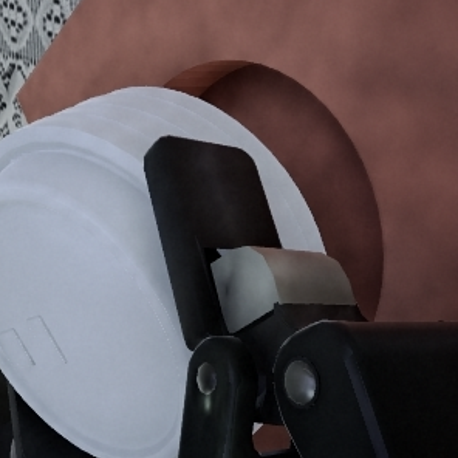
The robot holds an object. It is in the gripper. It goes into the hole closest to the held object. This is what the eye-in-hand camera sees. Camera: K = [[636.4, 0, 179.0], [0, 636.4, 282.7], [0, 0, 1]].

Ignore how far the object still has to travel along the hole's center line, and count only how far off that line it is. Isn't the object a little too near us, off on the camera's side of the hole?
No
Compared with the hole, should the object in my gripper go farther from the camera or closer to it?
It should go closer to the camera.
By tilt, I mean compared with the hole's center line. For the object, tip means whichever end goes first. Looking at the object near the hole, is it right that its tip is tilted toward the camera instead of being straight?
No
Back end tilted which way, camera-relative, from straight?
Toward the camera.
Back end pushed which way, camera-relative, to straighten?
Away from the camera.
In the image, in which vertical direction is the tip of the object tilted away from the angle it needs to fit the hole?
Up
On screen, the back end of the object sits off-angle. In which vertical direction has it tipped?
Down
